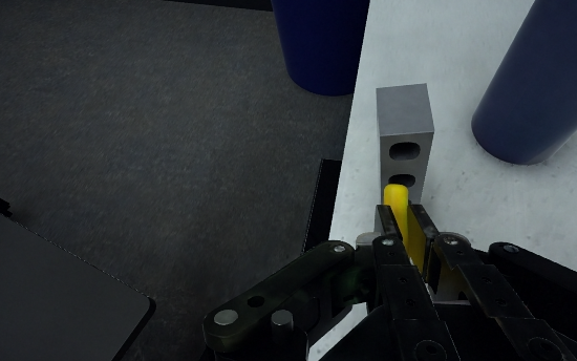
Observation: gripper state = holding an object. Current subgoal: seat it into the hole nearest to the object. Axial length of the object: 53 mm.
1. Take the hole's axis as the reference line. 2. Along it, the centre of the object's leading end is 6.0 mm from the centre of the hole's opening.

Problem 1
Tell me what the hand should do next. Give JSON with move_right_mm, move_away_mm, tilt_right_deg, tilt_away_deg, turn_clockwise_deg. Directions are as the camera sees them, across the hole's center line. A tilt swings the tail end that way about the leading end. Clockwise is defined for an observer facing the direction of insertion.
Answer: {"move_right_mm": 3.2, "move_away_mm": 6.0, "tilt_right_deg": 6, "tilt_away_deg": -12, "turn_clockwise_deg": 0}
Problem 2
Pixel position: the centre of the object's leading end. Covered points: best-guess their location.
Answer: [396, 186]
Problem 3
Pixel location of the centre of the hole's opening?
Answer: [401, 181]
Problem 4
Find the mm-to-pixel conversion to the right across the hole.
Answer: 1.9
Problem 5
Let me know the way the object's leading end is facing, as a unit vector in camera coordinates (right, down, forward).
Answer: [0.06, -0.96, 0.27]
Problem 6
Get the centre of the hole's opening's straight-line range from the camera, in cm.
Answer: 18.9 cm
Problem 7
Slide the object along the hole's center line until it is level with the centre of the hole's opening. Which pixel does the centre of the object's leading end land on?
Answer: [395, 176]
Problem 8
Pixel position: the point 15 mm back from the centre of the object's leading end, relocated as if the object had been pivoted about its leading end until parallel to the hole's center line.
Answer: [398, 211]
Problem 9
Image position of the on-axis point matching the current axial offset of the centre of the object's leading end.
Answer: [402, 191]
